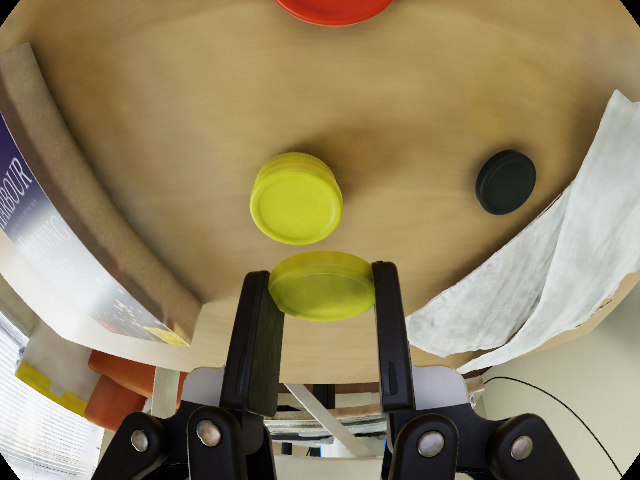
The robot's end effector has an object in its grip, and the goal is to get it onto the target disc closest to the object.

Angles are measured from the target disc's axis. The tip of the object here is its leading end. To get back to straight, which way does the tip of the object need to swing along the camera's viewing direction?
Away from the camera

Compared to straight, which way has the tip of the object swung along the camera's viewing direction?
Toward the camera

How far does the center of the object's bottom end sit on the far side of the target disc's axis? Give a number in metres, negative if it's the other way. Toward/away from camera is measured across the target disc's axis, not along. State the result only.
0.008
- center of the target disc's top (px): [295, 211]
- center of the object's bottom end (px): [323, 282]
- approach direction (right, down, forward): [0.00, -0.67, 0.74]
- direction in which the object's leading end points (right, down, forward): [0.01, -0.75, 0.66]
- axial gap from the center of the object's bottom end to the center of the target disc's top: 0.023 m
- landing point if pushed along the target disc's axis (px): [323, 230]
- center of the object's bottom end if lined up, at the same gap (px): [289, 263]
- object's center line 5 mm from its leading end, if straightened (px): [323, 296]
